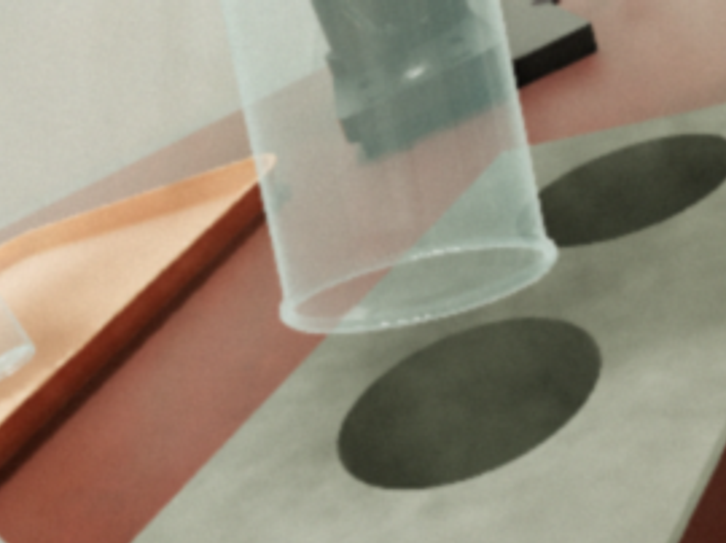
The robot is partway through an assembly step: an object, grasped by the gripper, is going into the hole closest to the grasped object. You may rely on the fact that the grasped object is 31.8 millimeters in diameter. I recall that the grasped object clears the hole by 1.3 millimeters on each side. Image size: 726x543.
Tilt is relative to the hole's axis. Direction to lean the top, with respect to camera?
Toward the camera.
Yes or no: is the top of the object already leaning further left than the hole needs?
no
